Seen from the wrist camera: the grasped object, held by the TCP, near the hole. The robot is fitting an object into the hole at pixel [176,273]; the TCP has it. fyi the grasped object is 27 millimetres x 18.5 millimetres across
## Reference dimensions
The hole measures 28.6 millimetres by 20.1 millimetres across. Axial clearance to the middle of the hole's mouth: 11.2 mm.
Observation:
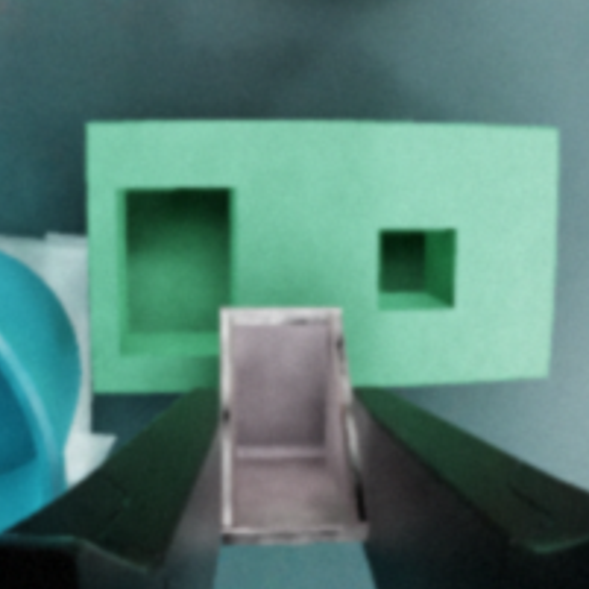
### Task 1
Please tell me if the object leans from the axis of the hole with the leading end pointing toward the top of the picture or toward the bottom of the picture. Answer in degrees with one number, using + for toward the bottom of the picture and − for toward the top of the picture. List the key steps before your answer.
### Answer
Leading end at (278, 389)
30 mm back along its center line: (297, 445)
If it were straight, that would be at (307, 460)
The difference has a component of 14.5 px toward the top of the picture
At about 7.63 px/mm, that's 14.5 / 7.63 = 1.9 mm
Its back end leans asin(1.9 / 30) = 4° that way, so its leading end points toward the bottom of the picture
=> 4

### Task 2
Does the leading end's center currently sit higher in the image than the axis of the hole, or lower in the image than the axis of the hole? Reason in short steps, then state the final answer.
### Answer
Leading end at (278, 389), hole at (176, 273)
Gap along the axis ≈ 11.2 mm
Pushed straight in, it lands at (271, 370)
Its miss has a component of 98.4 px toward the bottom of the picture
Scale that way ≈ 5.76 px/mm
Offset = 98.4 / 5.76 = 17.1 mm
=> Lower

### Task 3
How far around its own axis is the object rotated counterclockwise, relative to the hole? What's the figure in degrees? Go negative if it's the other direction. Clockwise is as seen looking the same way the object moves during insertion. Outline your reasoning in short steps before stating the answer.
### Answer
Across its leading end, its midline runs from (220, 390) to (336, 388)
Matched to the hole, that would run from (220, 390) to (336, 388)
So it's rolled about 0°
=> 0

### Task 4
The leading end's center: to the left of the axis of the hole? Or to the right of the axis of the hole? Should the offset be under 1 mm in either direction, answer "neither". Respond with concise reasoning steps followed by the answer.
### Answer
Leading end at (278, 389), hole at (176, 273)
Gap along the axis ≈ 11.2 mm
Pushed straight in, it lands at (271, 370)
Its miss has a component of 95.1 px right
Scale that way ≈ 5.89 px/mm
Offset = 95.1 / 5.89 = 16.1 mm
=> Right

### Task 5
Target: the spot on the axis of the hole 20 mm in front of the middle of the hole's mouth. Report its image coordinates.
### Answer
(174, 293)
